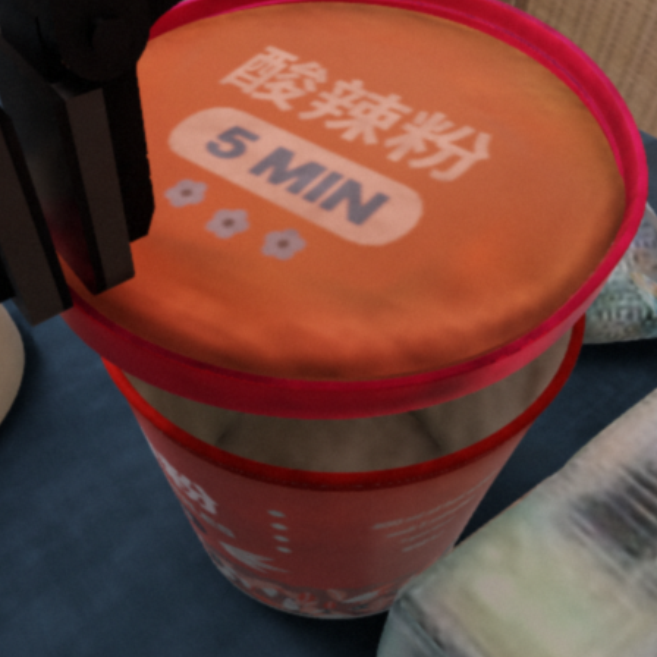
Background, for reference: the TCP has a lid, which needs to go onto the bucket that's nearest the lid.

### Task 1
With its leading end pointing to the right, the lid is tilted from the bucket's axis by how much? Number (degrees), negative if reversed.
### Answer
-1

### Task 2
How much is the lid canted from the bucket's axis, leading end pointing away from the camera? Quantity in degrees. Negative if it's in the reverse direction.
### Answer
1

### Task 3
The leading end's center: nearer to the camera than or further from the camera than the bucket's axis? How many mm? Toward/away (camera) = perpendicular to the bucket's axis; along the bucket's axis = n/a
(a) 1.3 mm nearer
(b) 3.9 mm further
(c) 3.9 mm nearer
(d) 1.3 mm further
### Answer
b

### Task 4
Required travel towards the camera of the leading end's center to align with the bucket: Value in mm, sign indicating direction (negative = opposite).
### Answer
3.9

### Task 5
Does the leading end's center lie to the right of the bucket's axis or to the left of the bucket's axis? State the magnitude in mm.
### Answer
Left, 3.0 mm

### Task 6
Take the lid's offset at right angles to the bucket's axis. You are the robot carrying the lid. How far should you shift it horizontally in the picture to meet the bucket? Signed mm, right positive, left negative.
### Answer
+3.0 mm
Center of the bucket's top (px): (338, 269)
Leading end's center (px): (327, 181)
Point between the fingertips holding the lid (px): (46, 238)
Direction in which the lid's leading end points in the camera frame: [-0.03, 0.63, 0.77]
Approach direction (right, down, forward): [-0.01, 0.65, 0.76]
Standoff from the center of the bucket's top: 22.2 mm
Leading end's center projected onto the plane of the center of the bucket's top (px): (325, 257)
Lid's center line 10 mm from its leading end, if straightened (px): (328, 141)
